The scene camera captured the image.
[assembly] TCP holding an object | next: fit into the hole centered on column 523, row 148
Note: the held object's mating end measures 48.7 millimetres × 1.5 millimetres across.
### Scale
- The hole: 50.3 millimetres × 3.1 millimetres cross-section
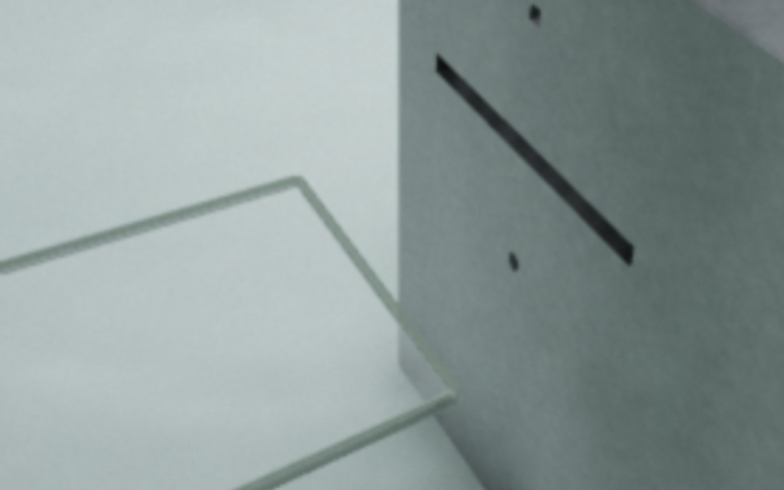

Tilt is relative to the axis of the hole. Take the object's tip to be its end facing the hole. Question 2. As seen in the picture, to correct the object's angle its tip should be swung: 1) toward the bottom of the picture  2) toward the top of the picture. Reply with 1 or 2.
1

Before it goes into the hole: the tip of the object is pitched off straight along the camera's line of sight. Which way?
Toward the lens

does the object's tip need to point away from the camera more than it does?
yes

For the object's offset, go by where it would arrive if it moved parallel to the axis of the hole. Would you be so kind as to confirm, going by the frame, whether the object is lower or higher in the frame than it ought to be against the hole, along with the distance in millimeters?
Lower, 10.7 mm

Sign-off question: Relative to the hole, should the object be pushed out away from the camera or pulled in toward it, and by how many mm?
In toward the camera, 9.0 mm

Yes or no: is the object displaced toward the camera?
No
